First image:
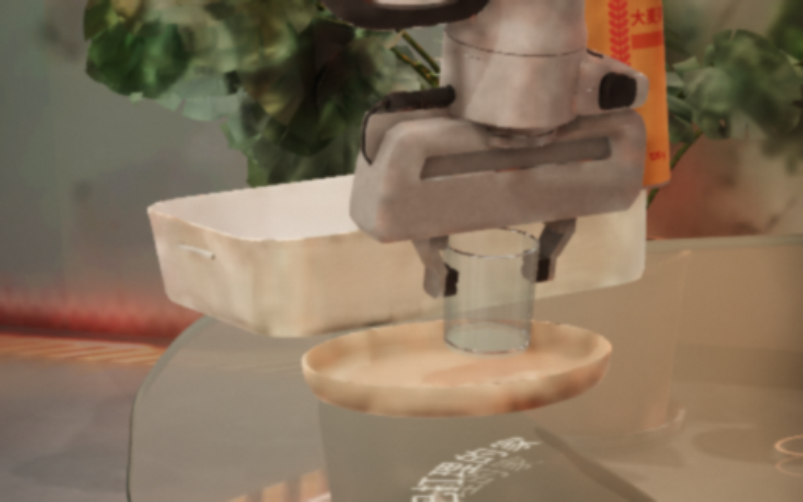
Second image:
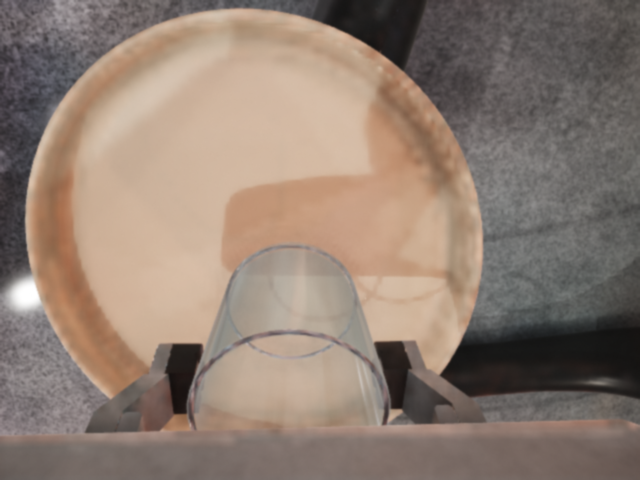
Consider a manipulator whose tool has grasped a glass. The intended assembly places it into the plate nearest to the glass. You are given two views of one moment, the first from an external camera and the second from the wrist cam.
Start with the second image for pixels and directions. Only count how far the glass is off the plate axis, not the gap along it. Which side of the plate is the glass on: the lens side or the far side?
the far side
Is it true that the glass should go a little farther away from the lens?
No
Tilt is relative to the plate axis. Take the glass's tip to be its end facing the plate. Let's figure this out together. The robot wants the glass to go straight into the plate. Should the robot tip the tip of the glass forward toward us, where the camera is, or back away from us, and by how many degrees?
Back away from us, 10 degrees.
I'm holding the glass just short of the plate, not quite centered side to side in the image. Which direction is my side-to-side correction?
Leftward.
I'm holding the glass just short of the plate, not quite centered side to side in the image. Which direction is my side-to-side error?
Rightward.
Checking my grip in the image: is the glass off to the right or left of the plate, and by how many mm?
Right, 15 mm
